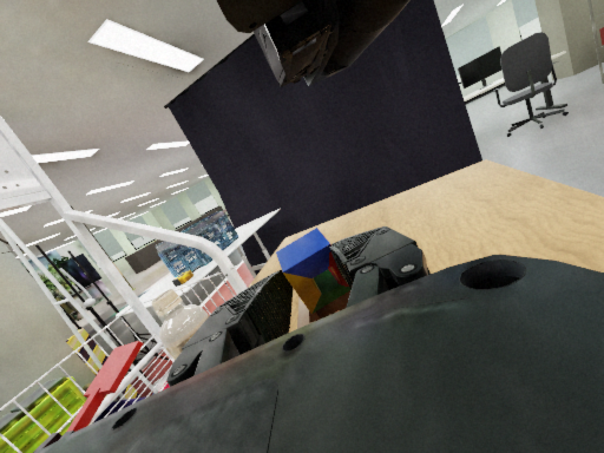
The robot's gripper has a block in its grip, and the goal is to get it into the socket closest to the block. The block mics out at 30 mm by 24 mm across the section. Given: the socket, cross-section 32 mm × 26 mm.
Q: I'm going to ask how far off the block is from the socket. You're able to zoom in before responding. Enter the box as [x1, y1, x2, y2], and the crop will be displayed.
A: [270, 190, 400, 320]
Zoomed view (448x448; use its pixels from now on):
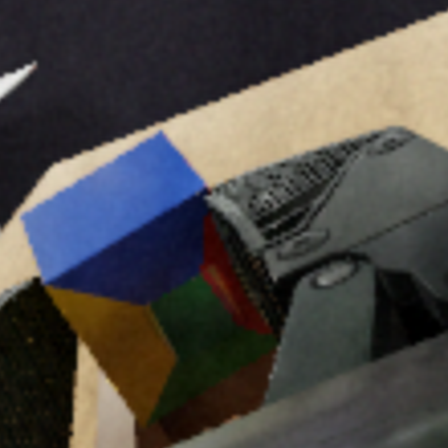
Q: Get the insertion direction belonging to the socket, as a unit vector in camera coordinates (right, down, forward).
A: [0.45, 0.86, 0.23]
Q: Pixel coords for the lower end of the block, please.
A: [193, 344]
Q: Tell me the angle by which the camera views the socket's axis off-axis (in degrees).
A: 59.0
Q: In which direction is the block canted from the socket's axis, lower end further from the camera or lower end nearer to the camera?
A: Further
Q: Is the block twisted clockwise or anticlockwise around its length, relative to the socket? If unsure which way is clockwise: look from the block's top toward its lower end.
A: Anticlockwise
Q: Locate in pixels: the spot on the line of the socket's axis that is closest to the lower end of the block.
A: [199, 355]
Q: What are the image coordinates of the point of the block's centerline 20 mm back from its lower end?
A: [147, 268]
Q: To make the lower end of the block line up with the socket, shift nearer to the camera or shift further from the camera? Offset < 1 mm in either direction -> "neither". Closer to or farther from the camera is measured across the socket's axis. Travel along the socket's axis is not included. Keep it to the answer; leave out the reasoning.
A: Nearer
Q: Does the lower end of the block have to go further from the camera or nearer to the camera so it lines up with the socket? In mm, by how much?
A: 4.6 mm nearer
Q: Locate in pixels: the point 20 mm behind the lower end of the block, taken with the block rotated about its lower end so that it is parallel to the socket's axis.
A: [146, 255]
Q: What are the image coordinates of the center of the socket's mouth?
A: [213, 381]
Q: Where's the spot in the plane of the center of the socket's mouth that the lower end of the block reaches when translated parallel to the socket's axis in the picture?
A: [206, 369]
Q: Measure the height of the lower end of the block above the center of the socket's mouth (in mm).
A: 5.8
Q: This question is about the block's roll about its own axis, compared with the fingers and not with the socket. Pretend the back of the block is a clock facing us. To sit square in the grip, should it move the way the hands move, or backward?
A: It should move the way the hands move, 8.8°.
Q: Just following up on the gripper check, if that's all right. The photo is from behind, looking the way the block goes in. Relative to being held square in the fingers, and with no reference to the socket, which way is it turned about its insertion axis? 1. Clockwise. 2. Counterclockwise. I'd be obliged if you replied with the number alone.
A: 2
